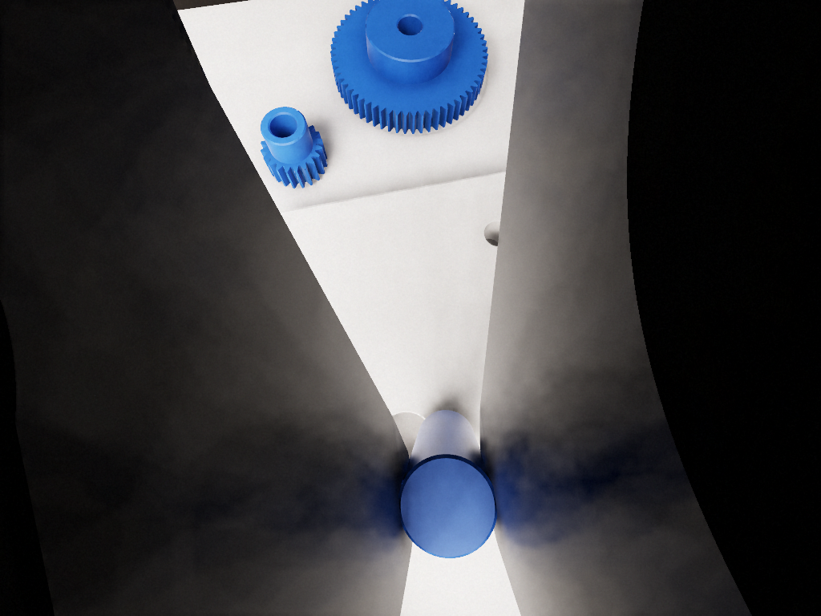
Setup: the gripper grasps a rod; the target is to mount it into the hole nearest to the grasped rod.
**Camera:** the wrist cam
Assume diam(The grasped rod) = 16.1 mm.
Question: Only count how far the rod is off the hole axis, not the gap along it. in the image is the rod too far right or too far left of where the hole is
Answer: too far right
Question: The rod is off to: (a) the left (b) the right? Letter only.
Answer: b
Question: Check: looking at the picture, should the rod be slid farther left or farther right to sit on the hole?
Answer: Farther left
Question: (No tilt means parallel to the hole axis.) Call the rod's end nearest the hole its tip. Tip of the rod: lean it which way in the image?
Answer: Left
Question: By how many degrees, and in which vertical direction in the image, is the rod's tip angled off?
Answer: 9° up
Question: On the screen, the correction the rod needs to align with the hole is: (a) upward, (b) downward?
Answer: (b) downward
